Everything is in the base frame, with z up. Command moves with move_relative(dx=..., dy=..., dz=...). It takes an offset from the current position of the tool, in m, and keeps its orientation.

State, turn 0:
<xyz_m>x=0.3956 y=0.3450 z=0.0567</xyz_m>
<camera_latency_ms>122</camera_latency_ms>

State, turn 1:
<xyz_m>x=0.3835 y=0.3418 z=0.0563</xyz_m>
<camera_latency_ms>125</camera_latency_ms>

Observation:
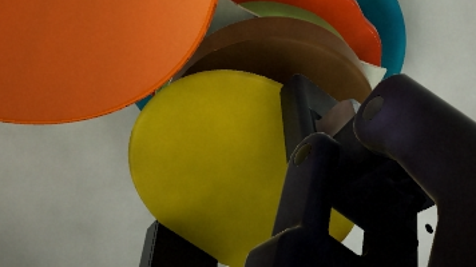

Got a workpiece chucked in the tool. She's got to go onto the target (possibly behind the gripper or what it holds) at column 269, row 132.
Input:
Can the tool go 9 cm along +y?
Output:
move_relative(dx=0.0000, dy=0.0900, dz=0.0000)

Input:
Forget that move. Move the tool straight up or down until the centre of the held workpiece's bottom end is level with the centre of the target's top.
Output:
move_relative(dx=0.0000, dy=0.0000, dz=-0.0164)
